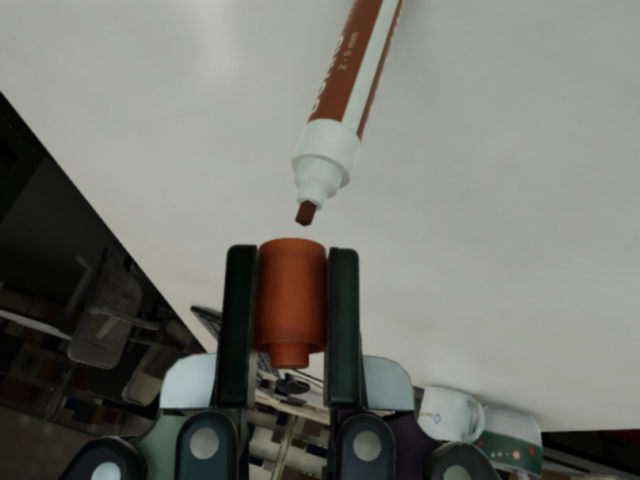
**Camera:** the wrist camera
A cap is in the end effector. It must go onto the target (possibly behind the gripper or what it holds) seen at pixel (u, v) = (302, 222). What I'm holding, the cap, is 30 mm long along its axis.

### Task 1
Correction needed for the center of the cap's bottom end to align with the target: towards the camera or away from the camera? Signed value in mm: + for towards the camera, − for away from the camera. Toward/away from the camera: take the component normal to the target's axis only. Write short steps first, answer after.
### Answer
Leading end at x=292, y=250, target at x=302, y=222
Gap along the axis ≈ 8.5 mm
Pushed straight on, it lands at x=302, y=223
Its miss has a component of 0.5 px away from the camera
Scale that way ≈ 1.55 px/mm
Offset = 0.5 / 1.55 = 0.3 mm
So: 0.3
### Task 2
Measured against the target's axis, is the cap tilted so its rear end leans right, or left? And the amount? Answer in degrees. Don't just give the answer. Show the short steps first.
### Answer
Leading end at x=292, y=250
30 mm back along its center line: x=289, y=366
If it were straight, that would be at x=254, y=360
The difference has a component of 35.3 px right
At about 4.16 px/mm, that's 35.3 / 4.16 = 8.5 mm
Its rear end leans asin(8.5 / 30) = 16° that way, so its leading end points left
So: 16 degrees right
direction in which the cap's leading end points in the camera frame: [0.00, -0.92, 0.39]
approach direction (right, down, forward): [0.28, -0.87, 0.40]
